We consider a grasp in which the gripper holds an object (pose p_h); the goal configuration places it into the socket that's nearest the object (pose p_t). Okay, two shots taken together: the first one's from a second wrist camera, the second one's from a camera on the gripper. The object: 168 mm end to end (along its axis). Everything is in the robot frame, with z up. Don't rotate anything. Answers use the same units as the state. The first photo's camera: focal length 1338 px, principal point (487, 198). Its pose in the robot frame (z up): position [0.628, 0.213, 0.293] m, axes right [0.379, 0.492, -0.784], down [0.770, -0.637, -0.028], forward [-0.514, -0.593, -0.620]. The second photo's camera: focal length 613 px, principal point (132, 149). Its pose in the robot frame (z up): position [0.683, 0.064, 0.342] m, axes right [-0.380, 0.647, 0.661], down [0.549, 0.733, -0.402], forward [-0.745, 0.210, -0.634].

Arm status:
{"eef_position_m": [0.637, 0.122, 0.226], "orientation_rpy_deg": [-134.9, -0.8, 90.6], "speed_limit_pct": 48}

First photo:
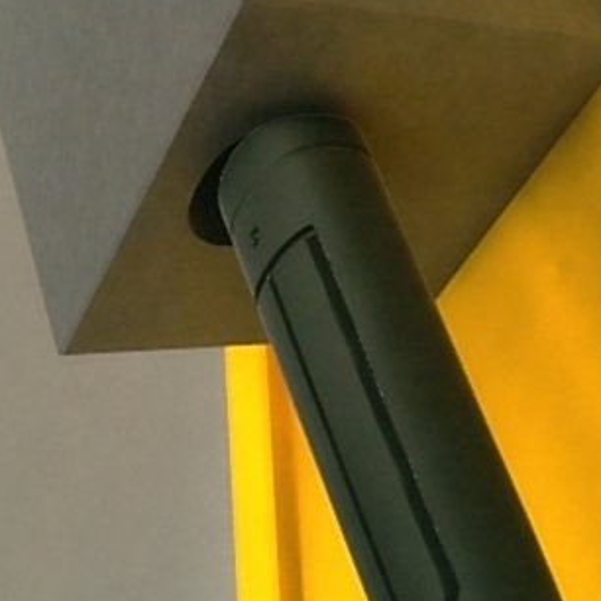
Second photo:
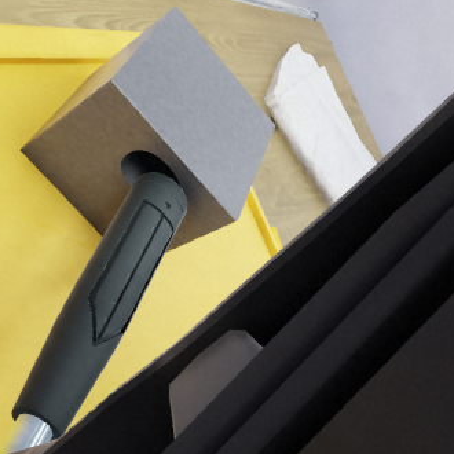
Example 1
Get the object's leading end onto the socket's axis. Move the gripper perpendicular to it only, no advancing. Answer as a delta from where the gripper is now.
[0.000, -0.006, -0.001]
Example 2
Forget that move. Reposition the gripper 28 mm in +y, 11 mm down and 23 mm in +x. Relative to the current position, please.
[0.023, 0.028, -0.011]
